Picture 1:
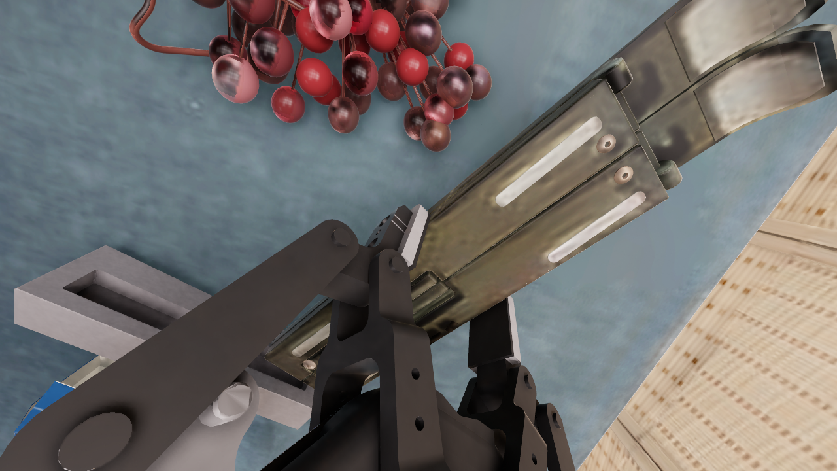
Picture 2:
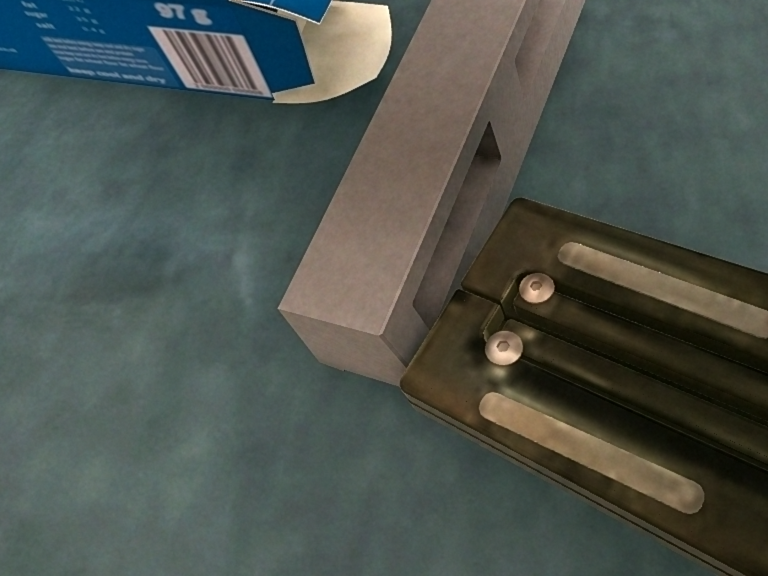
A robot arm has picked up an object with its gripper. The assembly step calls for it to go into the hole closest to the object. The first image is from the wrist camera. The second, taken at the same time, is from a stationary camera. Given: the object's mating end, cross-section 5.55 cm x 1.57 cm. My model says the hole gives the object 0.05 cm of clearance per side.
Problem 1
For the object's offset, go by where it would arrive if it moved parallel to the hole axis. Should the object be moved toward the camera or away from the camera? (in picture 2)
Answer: away from the camera

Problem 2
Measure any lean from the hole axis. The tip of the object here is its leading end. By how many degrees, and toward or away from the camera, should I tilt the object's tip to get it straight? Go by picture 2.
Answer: 4 degrees, toward the camera.

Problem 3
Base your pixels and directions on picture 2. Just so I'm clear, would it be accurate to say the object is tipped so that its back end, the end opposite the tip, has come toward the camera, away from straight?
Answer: Yes

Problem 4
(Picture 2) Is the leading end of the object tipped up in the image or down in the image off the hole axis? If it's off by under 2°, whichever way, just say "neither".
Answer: up

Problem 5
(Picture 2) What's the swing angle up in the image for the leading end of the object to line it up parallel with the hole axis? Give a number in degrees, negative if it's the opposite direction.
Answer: -9

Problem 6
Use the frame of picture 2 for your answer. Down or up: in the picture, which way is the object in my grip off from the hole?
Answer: down

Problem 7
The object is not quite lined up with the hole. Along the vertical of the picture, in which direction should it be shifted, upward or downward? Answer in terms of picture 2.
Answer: Upward
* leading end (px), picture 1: [306, 370]
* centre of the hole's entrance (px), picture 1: [270, 361]
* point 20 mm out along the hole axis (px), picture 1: [282, 344]
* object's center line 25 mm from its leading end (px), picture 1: [331, 352]
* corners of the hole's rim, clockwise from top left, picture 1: [234, 330], [314, 367], [305, 390], [216, 353]
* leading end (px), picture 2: [464, 300]
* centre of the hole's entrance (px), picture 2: [461, 224]
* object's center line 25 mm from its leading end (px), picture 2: [560, 340]
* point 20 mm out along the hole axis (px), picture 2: [535, 236]
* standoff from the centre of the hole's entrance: 1.0 cm
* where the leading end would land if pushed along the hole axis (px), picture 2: [429, 292]
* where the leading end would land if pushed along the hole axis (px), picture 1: [299, 377]
